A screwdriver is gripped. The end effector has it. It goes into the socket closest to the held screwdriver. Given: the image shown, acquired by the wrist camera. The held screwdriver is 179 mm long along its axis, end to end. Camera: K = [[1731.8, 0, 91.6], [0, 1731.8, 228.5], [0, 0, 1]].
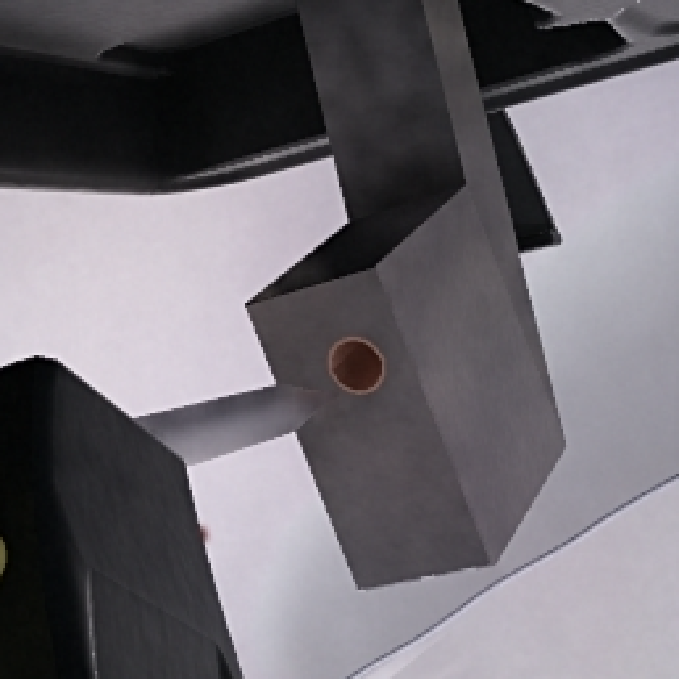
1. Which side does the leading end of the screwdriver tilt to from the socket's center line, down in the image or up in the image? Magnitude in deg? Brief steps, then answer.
Leading end at (315, 399)
30 mm back along its center line: (224, 425)
If it were straight, that would be at (200, 514)
The difference has a component of 87.1 px up in the image
At about 10.16 px/mm, that's 87.1 / 10.16 = 8.6 mm
Its tail end leans asin(8.6 / 30) = 17° that way, so its leading end points down in the image
Final answer: down, 17°

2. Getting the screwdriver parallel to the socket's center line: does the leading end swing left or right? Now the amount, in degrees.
right, 3°

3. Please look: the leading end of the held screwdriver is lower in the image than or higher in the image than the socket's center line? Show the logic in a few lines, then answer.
Leading end at (315, 399), socket at (356, 365)
Gap along the axis ≈ 6.1 mm
Pushed straight in, it lands at (334, 380)
Its miss has a component of 18.3 px down in the image
Scale that way ≈ 8.64 px/mm
Offset = 18.3 / 8.64 = 2.1 mm
Final answer: lower

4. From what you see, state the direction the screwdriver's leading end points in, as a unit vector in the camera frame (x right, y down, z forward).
[0.39, 0.01, 0.92]

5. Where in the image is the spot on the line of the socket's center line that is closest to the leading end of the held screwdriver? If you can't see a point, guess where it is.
(337, 384)
